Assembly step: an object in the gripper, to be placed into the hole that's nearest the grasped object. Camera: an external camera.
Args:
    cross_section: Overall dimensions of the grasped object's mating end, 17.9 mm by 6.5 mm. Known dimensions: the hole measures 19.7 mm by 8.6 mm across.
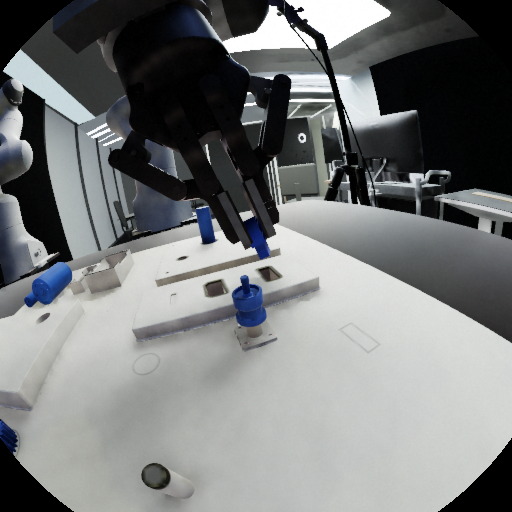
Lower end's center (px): [265, 254]
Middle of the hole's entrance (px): [268, 273]
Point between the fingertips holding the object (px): [254, 229]
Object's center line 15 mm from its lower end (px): [255, 233]
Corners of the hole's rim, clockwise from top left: [257, 269], [269, 266], [279, 277], [267, 280]
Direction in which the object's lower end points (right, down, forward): [0.43, 0.89, 0.17]
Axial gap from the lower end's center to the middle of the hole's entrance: 13.3 mm
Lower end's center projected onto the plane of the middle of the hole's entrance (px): [268, 273]
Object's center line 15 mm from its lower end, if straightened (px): [262, 232]
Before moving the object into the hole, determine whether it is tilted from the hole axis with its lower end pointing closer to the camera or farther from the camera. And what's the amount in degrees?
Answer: 9.4 degrees closer
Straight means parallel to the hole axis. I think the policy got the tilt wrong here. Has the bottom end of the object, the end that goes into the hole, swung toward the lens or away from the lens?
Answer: toward
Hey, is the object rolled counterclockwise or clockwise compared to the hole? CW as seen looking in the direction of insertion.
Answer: Clockwise
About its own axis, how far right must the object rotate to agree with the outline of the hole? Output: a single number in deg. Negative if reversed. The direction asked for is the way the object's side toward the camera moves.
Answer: 20.3
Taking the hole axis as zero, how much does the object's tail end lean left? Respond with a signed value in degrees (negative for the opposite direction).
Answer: 16.8
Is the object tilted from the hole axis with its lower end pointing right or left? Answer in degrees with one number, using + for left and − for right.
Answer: -16.8
